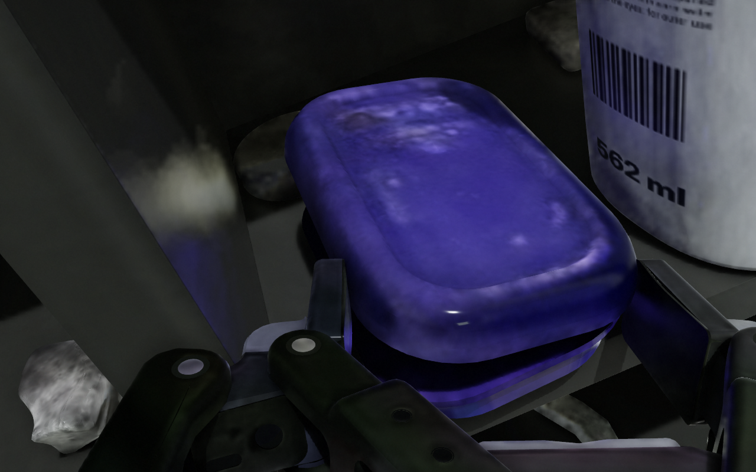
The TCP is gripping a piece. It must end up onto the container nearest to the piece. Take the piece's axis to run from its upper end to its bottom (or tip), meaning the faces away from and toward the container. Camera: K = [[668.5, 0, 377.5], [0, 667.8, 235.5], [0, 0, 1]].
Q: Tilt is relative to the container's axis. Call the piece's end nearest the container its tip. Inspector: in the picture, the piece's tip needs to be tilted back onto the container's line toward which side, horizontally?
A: Right
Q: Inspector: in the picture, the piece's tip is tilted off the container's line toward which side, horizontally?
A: Left
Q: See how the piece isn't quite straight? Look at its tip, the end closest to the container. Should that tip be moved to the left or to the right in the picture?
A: Right
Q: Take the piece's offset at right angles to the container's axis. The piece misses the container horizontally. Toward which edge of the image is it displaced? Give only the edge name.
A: right
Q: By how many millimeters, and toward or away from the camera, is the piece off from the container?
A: 4.1 mm toward the camera.
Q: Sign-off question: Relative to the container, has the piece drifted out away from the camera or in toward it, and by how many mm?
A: In toward the camera, 4.1 mm
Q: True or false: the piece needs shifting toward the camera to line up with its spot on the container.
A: False
